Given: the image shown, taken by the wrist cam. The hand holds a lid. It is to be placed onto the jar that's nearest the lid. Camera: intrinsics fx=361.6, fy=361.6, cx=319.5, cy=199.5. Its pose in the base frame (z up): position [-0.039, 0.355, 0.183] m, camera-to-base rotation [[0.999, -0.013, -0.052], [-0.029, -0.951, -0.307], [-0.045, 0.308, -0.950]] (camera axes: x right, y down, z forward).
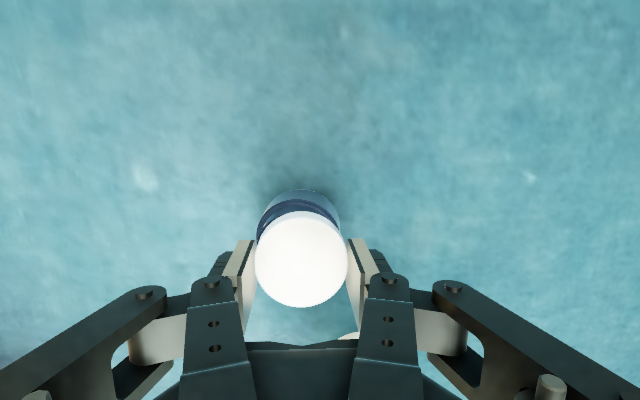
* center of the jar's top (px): [295, 249]
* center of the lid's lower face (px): [301, 254]
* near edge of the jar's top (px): [303, 214]
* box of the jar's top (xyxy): [256, 213, 334, 284]
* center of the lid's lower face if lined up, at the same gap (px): [294, 253]
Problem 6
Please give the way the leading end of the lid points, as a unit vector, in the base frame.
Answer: [-0.10, -0.13, -0.99]
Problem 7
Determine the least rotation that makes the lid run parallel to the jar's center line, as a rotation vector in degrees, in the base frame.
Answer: [8, -6, 0]
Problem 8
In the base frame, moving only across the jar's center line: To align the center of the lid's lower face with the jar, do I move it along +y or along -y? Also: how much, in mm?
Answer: 0 mm
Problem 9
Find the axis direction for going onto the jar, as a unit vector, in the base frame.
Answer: [0.00, 0.00, -1.00]
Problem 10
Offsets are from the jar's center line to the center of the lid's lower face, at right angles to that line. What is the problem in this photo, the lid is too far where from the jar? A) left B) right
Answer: B
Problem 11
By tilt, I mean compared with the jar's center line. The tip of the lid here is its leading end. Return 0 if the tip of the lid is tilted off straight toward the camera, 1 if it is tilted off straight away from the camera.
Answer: 1
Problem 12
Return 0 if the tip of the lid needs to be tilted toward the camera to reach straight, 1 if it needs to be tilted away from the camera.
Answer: 0
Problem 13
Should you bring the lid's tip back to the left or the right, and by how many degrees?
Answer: The right, 4°
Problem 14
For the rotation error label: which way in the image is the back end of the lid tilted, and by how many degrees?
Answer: Right, 4°
